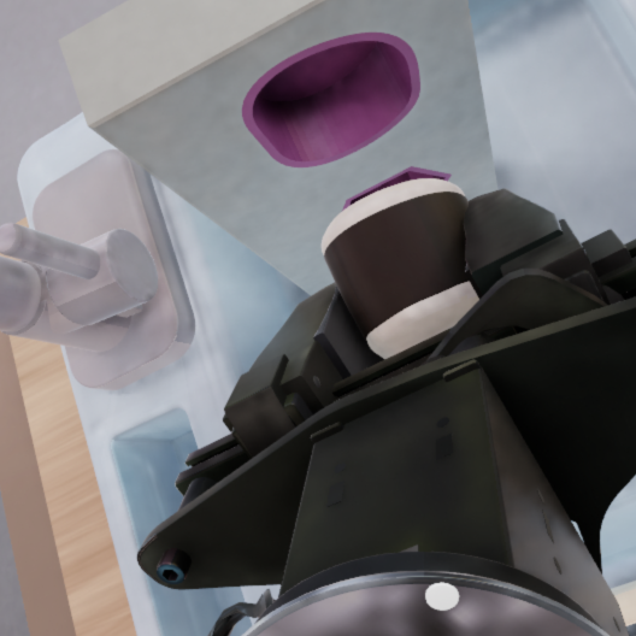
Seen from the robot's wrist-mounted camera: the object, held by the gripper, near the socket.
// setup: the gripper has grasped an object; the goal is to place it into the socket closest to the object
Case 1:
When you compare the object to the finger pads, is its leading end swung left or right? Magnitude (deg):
left, 1 degree
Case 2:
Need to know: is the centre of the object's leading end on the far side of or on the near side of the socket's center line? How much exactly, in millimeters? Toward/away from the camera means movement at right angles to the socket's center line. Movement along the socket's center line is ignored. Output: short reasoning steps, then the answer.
Leading end at [385, 213], socket at [334, 105]
Gap along the axis ≈ 30.3 mm
Pushed straight in, it lands at [335, 109]
Its miss has a component of 4.4 px to the far side
Scale that way ≈ 2.28 px/mm
Offset = 4.4 / 2.28 = 1.9 mm
So: far side, 1.9 mm
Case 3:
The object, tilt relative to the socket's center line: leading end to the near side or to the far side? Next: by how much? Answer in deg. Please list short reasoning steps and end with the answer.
If it were straight, the object would be seen about 67° from end-on
It's seen about 68° from end-on
Its back end leans 68 - 67 = 1° to the far side, so its leading end points to the near side
So: near side, 1 degree
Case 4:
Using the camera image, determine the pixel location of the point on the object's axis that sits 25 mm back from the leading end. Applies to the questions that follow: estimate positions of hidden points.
[430, 308]
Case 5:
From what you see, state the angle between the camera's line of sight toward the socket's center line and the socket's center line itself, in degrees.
57 degrees
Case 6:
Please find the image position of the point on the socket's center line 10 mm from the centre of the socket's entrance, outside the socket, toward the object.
[350, 138]
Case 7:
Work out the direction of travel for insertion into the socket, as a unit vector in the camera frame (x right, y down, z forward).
[-0.39, -0.87, 0.31]
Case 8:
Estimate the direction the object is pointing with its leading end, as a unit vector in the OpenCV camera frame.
[-0.39, -0.87, 0.29]
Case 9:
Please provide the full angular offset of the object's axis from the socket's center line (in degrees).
1 degree
